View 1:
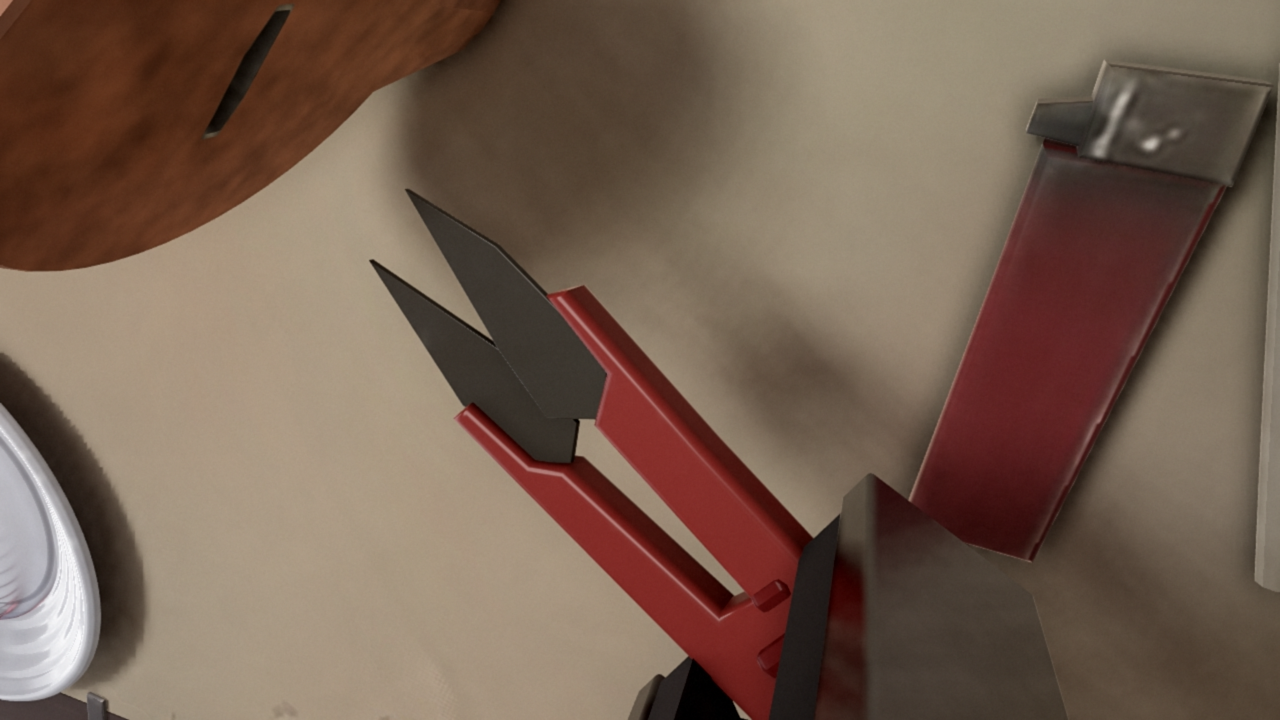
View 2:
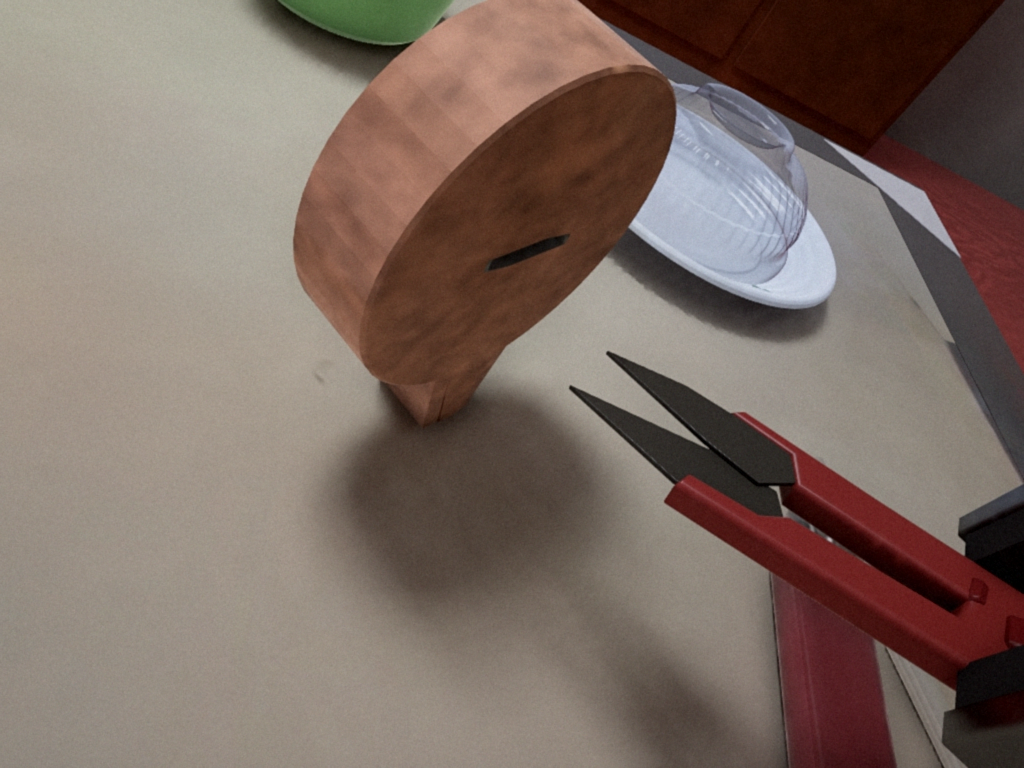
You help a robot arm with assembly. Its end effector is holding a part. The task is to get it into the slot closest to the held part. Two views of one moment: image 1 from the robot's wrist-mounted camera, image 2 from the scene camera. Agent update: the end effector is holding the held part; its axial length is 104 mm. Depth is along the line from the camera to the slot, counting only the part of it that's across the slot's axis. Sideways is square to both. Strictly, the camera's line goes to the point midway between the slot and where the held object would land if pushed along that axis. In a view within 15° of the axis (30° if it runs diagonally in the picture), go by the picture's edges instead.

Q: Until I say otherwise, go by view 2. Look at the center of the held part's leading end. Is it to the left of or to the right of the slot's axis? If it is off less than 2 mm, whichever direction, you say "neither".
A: left
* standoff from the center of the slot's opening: 22 mm
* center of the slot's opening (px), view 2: (529, 251)
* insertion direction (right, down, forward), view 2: [-0.64, -0.73, 0.26]
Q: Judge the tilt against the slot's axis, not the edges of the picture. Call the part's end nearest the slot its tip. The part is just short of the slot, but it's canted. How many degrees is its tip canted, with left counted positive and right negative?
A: +14°
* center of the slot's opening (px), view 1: (245, 74)
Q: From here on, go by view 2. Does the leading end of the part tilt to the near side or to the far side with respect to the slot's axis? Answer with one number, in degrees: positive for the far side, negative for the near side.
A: +1
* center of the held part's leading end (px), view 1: (388, 225)
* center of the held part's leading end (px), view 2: (588, 368)
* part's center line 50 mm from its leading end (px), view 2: (874, 555)
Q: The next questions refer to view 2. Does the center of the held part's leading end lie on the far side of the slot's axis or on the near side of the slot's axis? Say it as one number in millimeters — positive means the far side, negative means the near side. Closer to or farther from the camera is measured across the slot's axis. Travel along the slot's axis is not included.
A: +1
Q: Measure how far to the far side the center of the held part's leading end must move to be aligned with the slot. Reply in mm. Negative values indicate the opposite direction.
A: -1
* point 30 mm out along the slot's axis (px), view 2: (649, 377)
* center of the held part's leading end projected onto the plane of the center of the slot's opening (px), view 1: (262, 91)
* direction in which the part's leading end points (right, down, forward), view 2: [-0.79, -0.54, 0.30]
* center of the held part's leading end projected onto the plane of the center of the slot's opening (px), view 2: (504, 277)
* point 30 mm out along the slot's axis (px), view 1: (425, 267)
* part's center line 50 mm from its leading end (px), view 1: (666, 520)
